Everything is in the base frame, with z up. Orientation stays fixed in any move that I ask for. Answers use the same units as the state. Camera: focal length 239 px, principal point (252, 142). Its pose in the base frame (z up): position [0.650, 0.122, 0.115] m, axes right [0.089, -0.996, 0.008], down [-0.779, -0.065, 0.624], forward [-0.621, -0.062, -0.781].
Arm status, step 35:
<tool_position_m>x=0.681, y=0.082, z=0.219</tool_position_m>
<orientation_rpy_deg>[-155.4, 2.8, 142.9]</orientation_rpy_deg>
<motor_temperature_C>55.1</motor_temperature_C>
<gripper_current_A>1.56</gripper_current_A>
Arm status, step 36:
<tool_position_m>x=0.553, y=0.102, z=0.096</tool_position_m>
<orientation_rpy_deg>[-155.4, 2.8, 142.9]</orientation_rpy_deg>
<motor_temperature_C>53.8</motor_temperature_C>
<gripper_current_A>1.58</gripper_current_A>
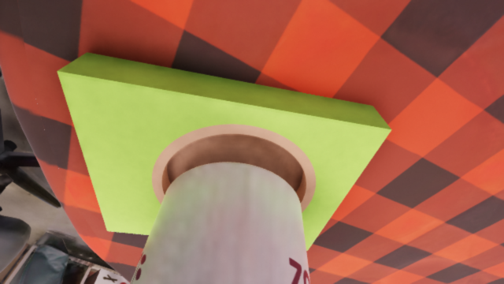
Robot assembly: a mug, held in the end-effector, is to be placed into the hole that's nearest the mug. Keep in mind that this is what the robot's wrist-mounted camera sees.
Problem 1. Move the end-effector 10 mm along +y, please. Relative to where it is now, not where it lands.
x=0.000, y=0.010, z=0.000
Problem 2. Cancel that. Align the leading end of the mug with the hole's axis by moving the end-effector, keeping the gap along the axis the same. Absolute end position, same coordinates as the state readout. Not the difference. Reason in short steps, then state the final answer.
Now at x=0.553, y=0.102, z=0.096
Move by x=0.013, y=0.000, z=0.000
x: 0.553 + 0.013 = 0.566
y: 0.102 + 0.000 = 0.102
z: 0.096 + 0.000 = 0.096
Answer: x=0.566, y=0.102, z=0.096
